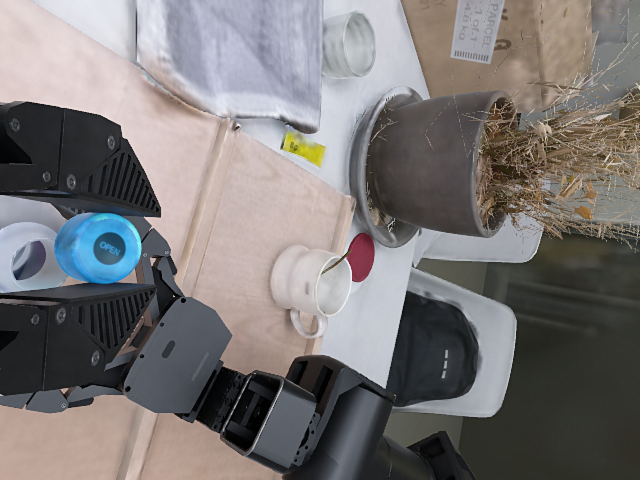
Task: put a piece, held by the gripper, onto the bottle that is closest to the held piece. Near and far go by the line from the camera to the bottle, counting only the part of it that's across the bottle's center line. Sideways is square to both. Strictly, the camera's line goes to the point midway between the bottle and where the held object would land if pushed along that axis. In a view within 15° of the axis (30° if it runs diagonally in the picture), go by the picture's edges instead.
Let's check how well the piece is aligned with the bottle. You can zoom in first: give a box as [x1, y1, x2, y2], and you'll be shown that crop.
[0, 80, 250, 330]
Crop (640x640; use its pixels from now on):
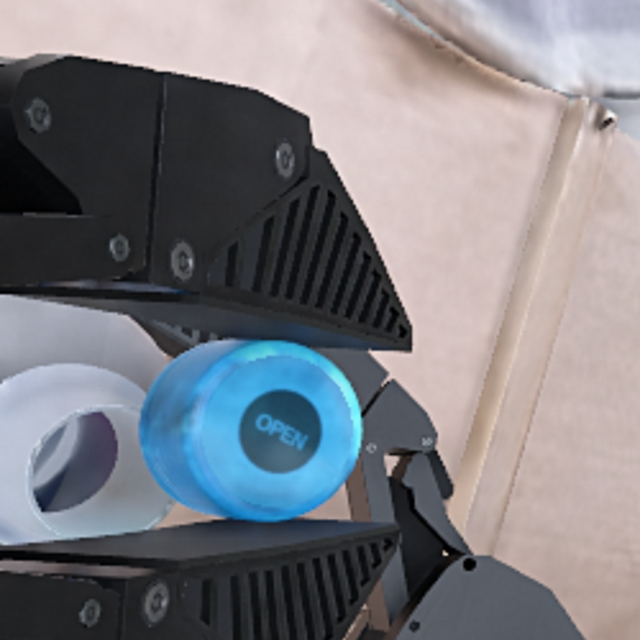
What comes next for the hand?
Tilt the piece's rear end 5.3° down in the image and 3.2° away from the camera, pivoting on its leading end. Move the piece 14 mm down in the image and 14 mm toward the camera. Then slide it straight on.
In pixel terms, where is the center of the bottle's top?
(107, 474)
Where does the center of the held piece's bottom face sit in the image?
(233, 428)
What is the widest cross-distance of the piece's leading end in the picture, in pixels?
182
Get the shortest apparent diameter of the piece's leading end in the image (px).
175
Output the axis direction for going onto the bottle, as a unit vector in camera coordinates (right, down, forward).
[-0.79, -0.13, 0.59]
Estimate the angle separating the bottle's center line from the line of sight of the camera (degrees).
23.5
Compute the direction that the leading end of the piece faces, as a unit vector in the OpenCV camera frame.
[-0.79, -0.02, 0.62]
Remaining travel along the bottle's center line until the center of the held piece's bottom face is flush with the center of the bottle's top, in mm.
4 mm
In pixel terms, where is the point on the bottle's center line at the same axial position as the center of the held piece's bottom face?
(118, 478)
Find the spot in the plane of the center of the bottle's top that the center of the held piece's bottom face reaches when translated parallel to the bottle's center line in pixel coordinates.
(221, 424)
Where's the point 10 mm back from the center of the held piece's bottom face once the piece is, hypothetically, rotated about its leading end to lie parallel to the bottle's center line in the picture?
(261, 436)
